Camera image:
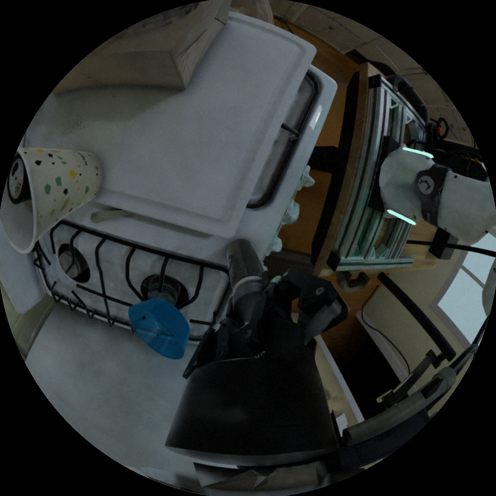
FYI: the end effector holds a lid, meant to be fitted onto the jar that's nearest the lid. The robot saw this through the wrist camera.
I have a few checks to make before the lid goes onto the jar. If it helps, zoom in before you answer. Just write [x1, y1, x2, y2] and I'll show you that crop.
[200, 230, 300, 330]
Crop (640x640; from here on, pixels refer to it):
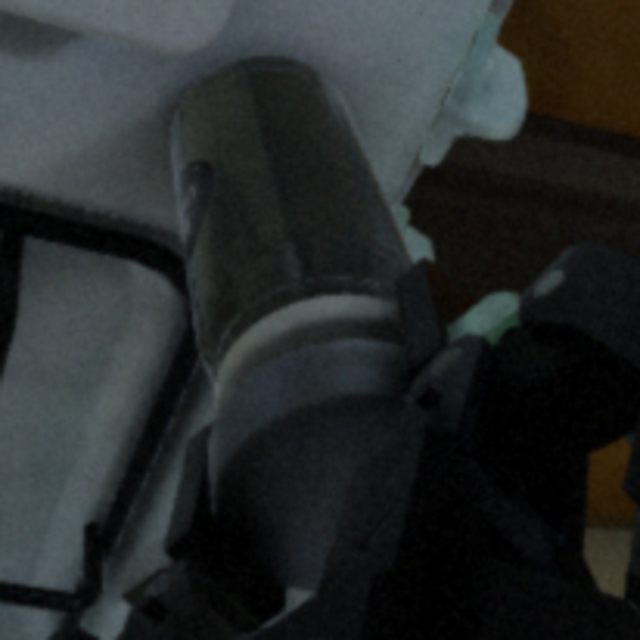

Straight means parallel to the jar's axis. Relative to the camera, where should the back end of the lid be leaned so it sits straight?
Away from the camera

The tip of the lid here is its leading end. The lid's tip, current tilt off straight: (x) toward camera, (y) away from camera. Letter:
y

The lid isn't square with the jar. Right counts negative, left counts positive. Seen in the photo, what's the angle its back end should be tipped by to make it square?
-3°
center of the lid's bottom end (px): (342, 444)
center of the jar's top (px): (334, 404)
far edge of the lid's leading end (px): (366, 532)
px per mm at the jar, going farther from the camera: 4.1
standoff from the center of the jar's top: 9.5 mm
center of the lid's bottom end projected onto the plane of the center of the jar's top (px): (331, 405)
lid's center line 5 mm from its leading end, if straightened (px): (348, 466)
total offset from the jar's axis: 0.5 mm
